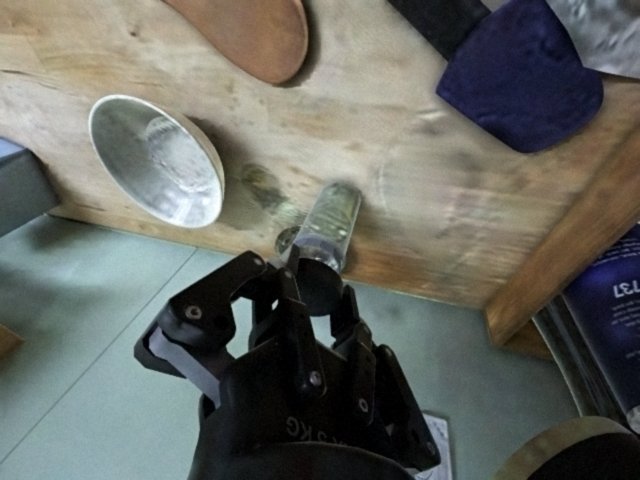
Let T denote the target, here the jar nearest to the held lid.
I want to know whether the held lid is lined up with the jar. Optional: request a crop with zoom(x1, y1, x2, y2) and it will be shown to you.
zoom(250, 210, 370, 330)
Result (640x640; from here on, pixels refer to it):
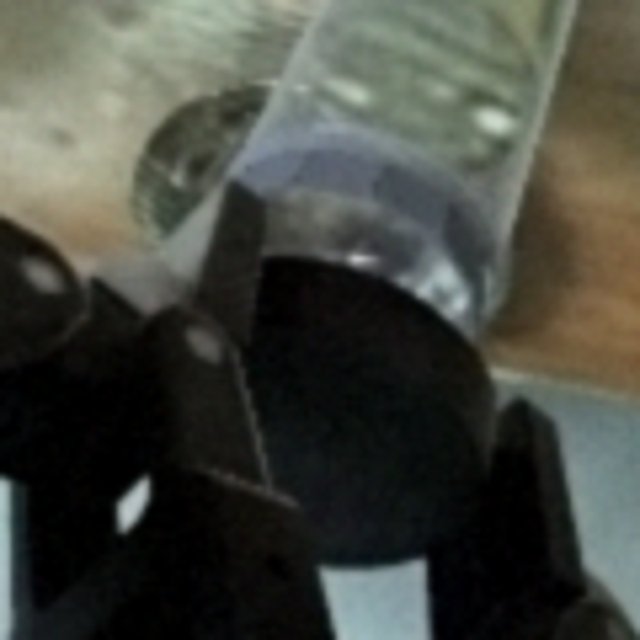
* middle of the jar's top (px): [337, 290]
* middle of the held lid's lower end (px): [320, 387]
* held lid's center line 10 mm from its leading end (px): [302, 442]
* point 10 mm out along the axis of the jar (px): [319, 339]
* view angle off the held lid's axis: 51°
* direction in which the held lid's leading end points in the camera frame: [0.21, -0.62, 0.75]
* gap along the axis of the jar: 20.6 mm
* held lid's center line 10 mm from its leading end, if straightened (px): [299, 444]
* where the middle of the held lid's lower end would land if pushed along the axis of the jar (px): [359, 282]
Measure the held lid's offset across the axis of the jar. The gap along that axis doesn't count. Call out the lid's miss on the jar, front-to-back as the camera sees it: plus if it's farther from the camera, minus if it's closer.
-3.7 mm
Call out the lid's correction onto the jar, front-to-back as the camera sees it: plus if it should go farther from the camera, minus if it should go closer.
+3.7 mm
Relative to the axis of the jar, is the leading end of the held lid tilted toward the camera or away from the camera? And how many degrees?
away, 4°
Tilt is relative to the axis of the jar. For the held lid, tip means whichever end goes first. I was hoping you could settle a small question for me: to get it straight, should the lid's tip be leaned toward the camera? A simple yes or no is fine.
Yes
